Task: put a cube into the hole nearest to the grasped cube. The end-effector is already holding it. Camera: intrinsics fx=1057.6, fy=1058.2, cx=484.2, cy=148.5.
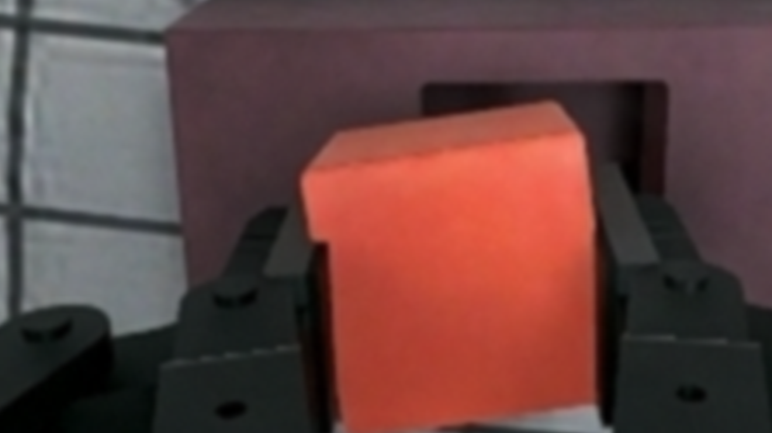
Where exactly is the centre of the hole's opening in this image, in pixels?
(542, 201)

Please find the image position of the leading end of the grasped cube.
(461, 226)

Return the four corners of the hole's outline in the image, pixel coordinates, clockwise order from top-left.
(417, 82), (669, 80), (658, 311), (422, 315)

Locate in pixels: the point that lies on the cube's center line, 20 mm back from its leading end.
(461, 259)

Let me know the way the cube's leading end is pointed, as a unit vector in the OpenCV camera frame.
[-0.02, -0.15, 0.99]

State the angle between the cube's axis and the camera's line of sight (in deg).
13.0

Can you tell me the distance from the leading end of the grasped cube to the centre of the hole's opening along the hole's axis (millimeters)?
3.7

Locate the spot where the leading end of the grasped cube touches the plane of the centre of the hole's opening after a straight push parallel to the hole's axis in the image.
(461, 218)

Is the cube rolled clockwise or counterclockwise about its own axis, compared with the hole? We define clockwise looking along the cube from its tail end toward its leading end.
counterclockwise

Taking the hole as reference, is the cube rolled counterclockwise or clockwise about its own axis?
counterclockwise

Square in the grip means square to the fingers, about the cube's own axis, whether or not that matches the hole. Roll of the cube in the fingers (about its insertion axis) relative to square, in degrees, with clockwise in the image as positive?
-6.6°

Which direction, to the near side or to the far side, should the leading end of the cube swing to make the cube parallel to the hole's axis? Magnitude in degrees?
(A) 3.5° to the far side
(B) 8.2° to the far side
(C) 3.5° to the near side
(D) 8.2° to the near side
D

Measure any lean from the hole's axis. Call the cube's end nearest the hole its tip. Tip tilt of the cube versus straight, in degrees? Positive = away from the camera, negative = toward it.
+8.2°

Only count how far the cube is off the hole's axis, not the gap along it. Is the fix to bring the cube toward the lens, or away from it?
Toward the lens, 1.1 mm.

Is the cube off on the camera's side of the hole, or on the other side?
the other side
